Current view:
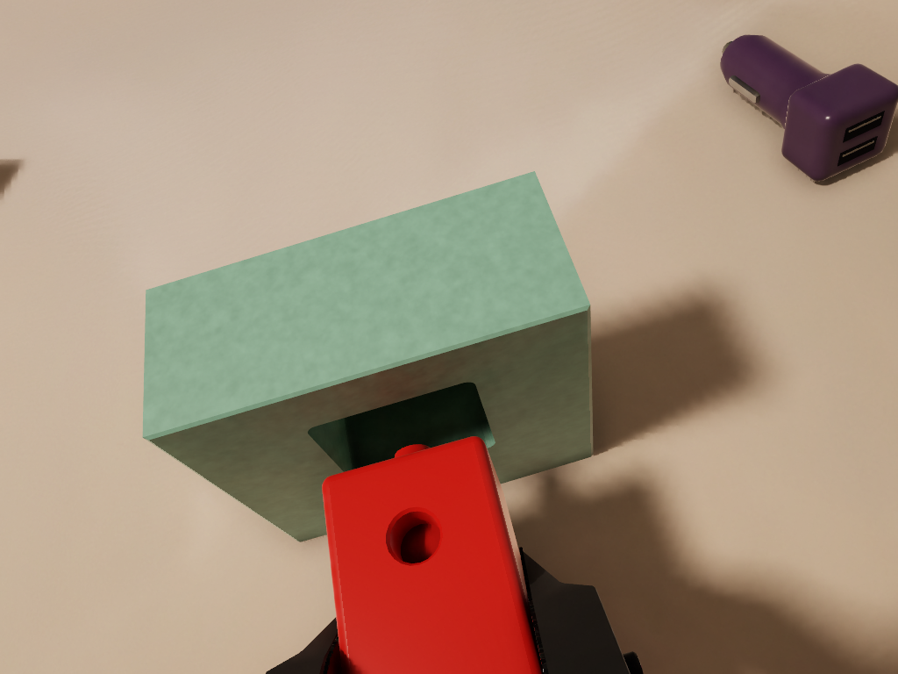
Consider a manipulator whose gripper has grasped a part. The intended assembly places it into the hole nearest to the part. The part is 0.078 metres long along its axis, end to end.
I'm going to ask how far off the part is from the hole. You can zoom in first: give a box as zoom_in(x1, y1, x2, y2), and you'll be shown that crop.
zoom_in(230, 234, 670, 674)
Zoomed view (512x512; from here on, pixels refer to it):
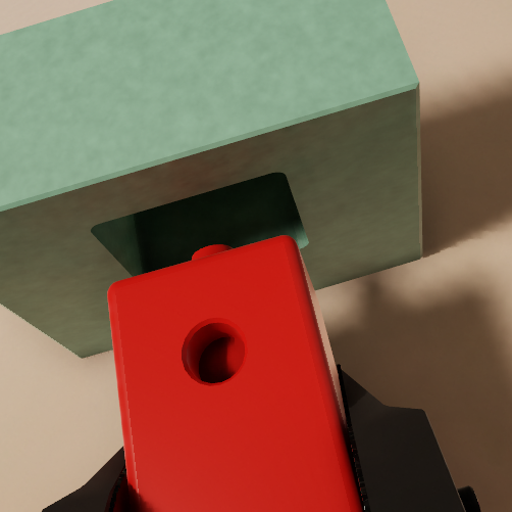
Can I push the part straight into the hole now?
Not yet. Shift the part 2 mm towards the camera. Then push it straight in.
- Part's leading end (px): [211, 250]
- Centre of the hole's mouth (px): [208, 237]
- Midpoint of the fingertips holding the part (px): [250, 400]
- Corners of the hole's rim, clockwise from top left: [86, 227], [283, 169], [310, 246], [147, 293]
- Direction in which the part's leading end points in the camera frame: [-0.20, -0.81, 0.55]
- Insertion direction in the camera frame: [-0.22, -0.82, 0.53]
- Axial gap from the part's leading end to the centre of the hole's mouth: 2 mm
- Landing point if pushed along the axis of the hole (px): [210, 242]
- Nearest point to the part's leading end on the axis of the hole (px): [210, 245]
